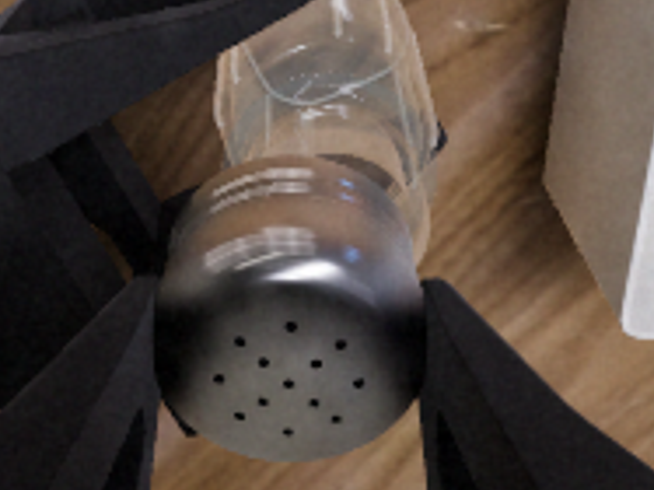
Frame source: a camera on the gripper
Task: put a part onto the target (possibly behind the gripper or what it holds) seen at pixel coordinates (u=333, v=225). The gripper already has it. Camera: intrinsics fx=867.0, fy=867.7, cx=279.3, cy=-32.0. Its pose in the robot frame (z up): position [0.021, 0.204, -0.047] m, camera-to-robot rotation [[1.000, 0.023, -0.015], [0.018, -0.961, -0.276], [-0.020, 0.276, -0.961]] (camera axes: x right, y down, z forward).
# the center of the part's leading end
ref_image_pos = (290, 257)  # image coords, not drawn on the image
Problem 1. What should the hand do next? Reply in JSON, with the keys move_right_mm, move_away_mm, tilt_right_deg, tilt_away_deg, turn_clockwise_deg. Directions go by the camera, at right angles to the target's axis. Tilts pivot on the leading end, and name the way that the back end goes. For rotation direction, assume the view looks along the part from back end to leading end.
{"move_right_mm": 6.4, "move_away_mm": 5.1, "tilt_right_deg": 0, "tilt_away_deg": -6, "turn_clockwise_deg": 0}
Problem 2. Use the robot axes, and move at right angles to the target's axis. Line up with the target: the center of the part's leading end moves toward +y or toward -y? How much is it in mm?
-y, 5 mm
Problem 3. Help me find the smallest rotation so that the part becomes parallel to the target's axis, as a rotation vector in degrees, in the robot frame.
[-6, 0, 0]
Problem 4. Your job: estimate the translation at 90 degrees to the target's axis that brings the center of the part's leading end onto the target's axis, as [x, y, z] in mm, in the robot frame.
[6.7, -4.7, 0.0]
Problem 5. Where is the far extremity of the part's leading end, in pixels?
(294, 350)
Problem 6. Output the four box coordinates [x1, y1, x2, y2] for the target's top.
[239, 139, 430, 306]
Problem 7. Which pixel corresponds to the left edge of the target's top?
(236, 227)
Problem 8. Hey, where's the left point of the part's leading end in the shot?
(169, 259)
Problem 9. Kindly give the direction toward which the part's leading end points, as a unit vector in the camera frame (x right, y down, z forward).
[0.02, -0.37, 0.93]
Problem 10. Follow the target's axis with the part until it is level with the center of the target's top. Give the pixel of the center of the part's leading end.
(291, 197)
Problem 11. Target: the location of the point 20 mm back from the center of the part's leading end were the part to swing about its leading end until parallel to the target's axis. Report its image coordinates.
(289, 361)
